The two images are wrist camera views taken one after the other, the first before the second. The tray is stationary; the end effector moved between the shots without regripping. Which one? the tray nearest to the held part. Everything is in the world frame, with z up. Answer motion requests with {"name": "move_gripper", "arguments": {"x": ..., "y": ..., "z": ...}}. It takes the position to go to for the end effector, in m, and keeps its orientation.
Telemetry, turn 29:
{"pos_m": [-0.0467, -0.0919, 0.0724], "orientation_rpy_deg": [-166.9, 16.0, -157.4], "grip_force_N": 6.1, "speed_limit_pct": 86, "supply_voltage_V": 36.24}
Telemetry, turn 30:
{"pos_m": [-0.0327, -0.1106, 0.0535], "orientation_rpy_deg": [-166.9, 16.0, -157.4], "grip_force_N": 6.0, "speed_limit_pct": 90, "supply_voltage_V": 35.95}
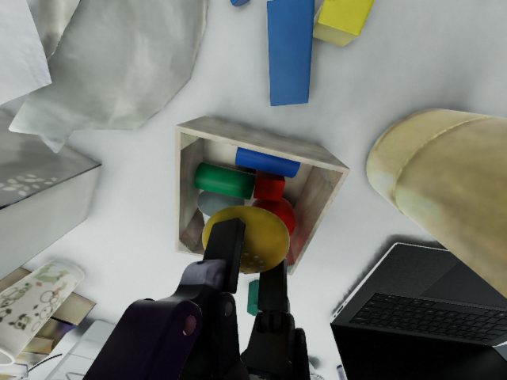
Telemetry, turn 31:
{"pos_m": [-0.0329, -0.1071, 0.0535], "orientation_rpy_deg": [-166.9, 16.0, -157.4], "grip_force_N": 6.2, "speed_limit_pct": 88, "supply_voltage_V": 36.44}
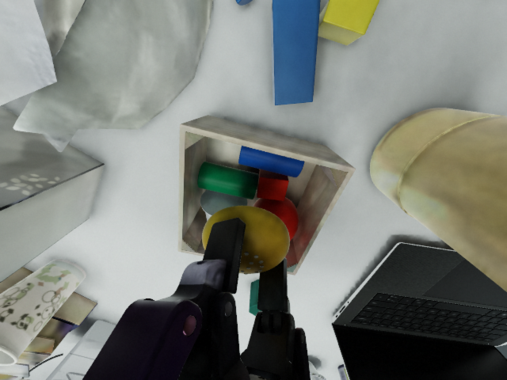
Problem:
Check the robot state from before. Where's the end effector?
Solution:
[-0.0329, -0.1071, 0.0535]

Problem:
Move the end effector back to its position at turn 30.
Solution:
{"name": "move_gripper", "arguments": {"x": -0.0327, "y": -0.1106, "z": 0.0535}}
